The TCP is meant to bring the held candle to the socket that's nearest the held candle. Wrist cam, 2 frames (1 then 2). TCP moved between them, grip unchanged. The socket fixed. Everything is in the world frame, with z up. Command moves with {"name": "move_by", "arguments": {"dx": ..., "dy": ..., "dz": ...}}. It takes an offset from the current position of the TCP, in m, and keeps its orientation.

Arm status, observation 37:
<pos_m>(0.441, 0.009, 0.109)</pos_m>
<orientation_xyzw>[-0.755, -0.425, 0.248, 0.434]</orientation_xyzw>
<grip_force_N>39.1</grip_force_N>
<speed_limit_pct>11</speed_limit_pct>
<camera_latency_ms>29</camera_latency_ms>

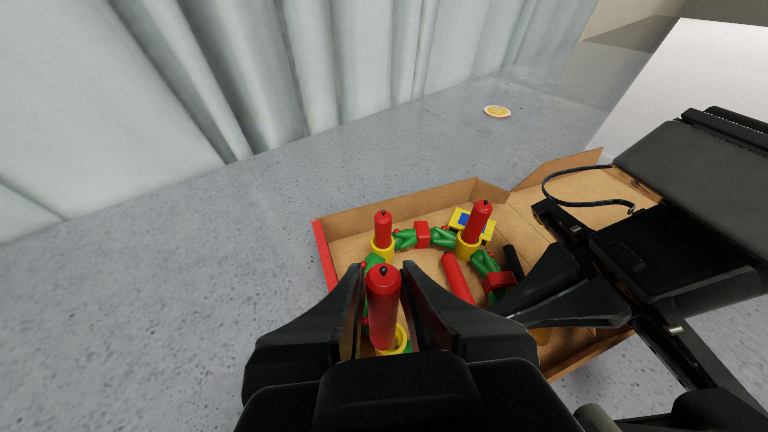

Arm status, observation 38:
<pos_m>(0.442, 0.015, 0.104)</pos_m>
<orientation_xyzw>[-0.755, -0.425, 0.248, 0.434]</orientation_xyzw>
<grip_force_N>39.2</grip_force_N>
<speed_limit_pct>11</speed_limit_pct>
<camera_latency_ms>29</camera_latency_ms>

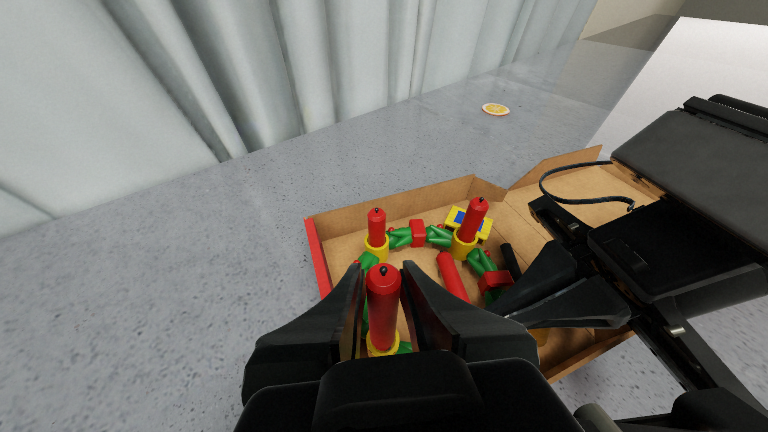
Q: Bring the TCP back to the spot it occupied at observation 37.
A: {"name": "move_by", "arguments": {"dx": -0.001, "dy": -0.006, "dz": 0.005}}
